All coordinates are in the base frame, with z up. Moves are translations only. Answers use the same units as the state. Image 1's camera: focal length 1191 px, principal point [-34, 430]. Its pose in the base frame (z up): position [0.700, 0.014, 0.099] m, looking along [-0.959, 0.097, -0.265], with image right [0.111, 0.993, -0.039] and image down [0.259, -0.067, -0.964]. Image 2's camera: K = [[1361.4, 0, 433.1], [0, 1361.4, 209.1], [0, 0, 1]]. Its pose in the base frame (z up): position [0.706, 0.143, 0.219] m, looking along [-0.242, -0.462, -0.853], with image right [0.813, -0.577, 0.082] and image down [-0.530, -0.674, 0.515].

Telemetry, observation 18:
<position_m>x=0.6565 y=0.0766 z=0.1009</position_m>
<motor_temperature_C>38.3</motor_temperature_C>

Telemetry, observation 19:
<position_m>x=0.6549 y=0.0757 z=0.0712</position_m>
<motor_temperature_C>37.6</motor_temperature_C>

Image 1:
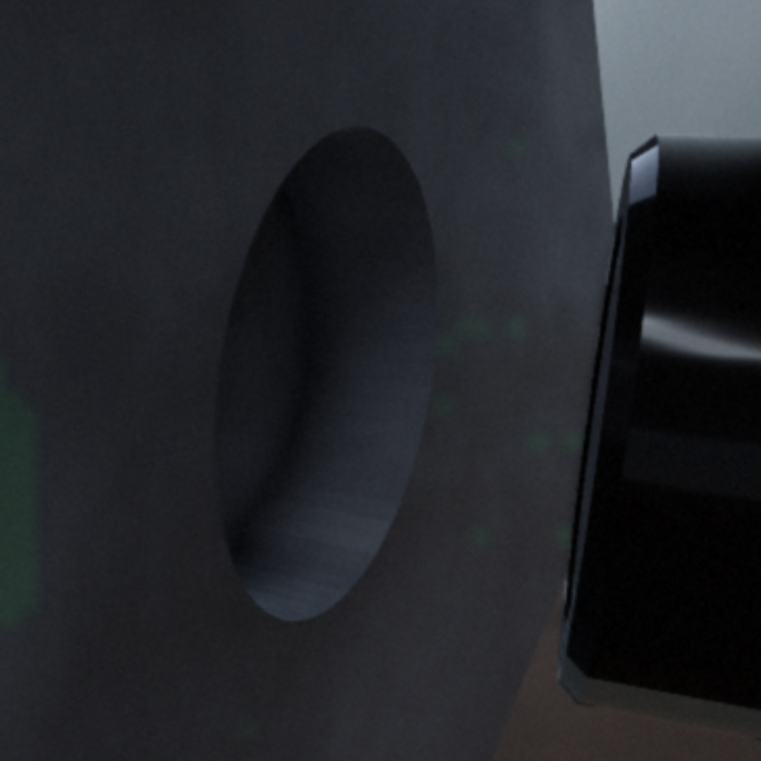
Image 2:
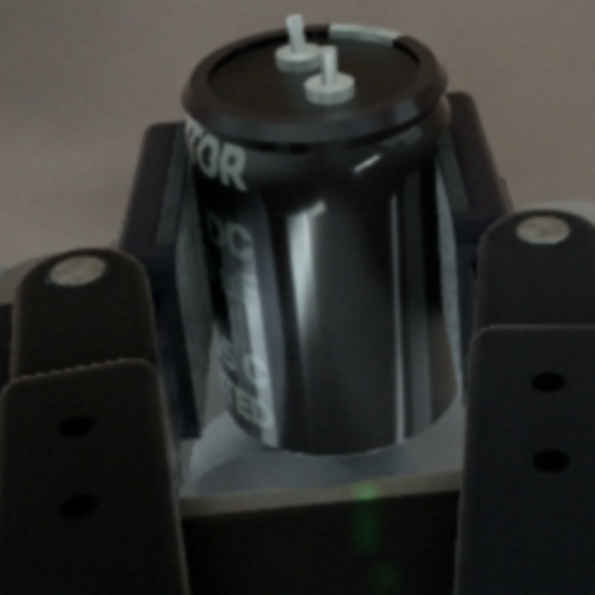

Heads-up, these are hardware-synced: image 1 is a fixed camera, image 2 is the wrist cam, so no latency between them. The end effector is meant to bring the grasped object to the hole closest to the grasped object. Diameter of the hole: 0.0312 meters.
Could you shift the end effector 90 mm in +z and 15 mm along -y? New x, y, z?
x=0.6549 y=0.0607 z=0.1612
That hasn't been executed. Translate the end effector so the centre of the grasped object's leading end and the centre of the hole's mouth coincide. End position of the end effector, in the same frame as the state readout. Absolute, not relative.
x=0.6424 y=0.0670 z=0.0713
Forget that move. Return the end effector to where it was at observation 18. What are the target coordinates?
x=0.6565 y=0.0766 z=0.1009
